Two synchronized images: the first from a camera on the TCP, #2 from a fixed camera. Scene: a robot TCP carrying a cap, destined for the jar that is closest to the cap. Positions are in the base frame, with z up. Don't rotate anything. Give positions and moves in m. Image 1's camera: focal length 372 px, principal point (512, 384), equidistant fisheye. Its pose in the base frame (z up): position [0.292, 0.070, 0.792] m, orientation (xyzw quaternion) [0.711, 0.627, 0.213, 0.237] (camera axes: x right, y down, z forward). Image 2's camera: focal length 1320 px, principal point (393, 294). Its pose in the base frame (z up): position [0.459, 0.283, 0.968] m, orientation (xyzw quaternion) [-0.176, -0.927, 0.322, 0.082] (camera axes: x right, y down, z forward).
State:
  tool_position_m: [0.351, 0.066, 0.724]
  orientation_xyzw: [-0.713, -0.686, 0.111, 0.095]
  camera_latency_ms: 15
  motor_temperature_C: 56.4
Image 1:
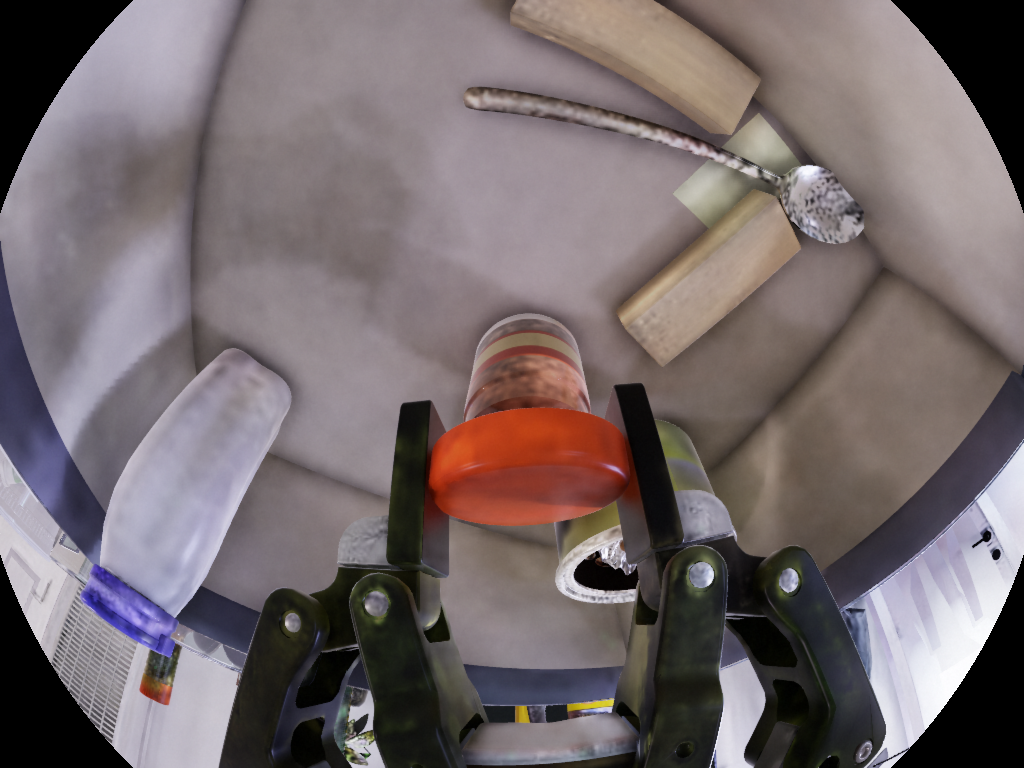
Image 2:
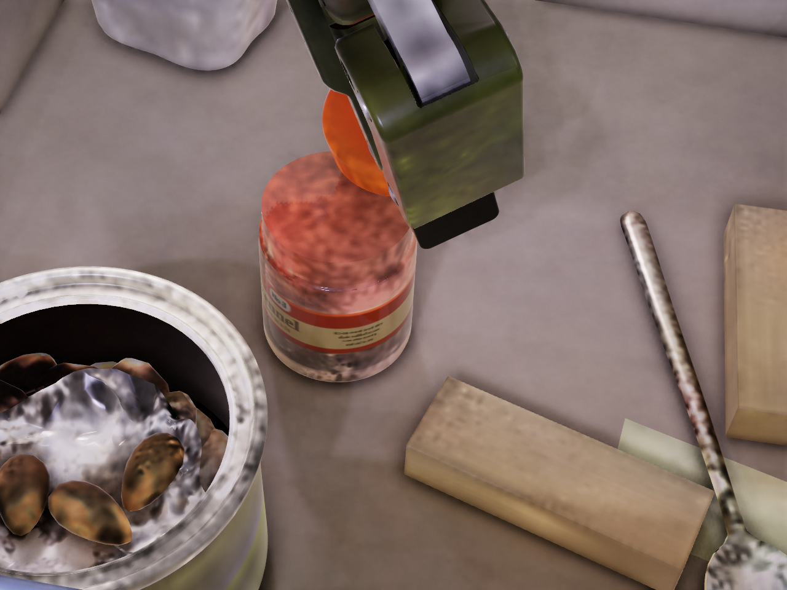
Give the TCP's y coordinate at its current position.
0.066 m
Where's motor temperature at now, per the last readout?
56.4 C
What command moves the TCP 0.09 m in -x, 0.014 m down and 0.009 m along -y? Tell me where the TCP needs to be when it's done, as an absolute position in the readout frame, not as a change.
[0.261, 0.057, 0.710]
